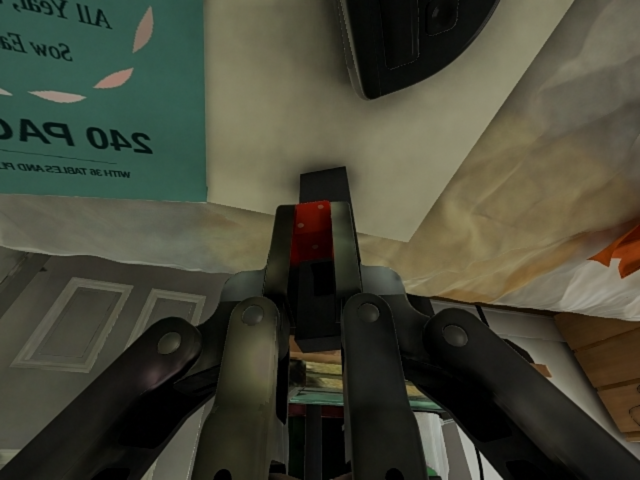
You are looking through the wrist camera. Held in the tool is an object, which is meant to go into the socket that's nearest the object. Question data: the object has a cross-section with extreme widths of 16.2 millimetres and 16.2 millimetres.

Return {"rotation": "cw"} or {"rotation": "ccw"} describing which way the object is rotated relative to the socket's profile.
{"rotation": "ccw"}

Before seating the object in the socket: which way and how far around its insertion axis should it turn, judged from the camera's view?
clockwise 7°

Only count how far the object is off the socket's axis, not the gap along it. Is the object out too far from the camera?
Yes

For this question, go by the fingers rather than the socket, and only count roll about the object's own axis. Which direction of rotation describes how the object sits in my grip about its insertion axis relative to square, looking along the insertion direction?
Counterclockwise

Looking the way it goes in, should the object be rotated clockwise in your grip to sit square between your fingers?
Yes

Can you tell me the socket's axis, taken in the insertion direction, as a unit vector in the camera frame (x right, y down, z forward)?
[0.19, 0.65, 0.74]

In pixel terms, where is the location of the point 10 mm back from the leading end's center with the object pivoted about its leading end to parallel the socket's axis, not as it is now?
(308, 228)

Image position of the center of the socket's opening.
(328, 277)

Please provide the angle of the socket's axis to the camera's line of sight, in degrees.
35

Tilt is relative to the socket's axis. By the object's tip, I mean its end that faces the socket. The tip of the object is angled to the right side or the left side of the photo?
It is angled to the left side.

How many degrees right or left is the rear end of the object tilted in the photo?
8° right.

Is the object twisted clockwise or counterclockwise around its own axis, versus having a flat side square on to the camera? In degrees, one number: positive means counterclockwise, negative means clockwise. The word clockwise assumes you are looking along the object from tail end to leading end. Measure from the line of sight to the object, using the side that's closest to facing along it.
+4

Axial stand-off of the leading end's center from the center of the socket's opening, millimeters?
22 mm

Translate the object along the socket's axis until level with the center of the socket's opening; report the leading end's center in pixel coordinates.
(323, 275)

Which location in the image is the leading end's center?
(313, 244)
